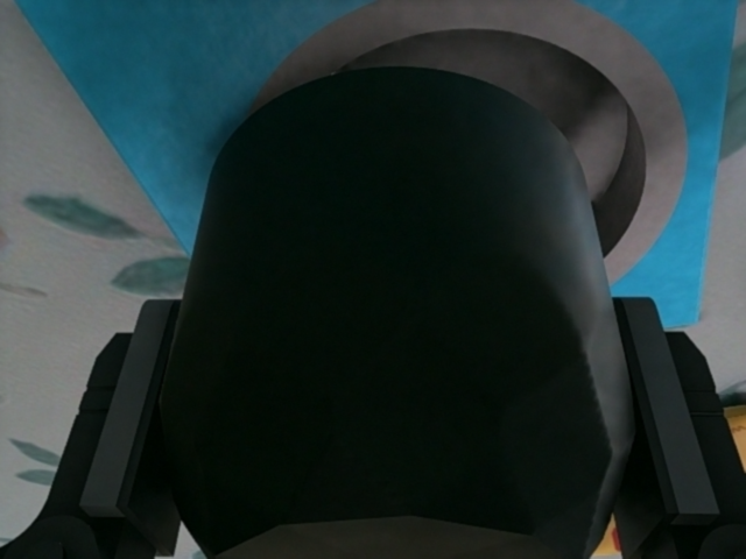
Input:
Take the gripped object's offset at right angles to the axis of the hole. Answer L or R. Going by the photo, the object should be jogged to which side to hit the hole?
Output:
R

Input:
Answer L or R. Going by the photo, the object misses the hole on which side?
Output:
L

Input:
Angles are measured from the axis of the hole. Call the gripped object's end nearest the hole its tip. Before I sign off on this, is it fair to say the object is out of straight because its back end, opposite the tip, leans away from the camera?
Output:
Yes

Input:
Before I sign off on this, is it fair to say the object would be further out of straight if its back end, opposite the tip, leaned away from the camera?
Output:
Yes

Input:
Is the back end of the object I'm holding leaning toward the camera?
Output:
No.
